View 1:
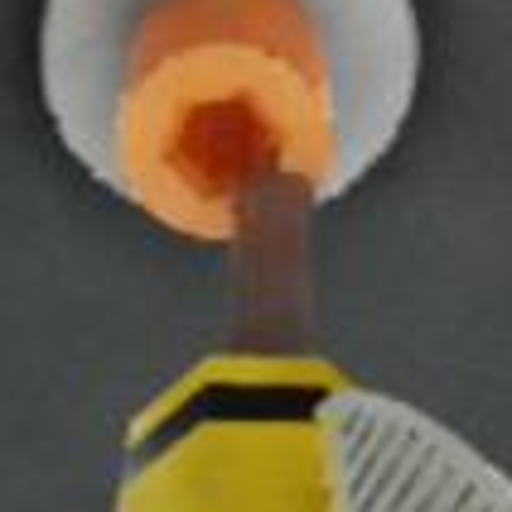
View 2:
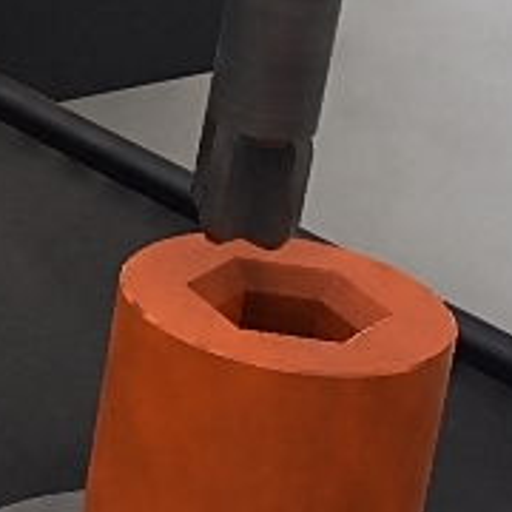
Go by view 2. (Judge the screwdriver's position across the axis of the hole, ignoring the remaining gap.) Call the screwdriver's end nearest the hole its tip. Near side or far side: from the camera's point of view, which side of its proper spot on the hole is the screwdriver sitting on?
Near side
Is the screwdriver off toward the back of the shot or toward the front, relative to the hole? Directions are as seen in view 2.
Toward the front
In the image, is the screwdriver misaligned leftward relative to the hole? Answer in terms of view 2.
Yes
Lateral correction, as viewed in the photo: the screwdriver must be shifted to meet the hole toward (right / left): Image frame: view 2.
Right
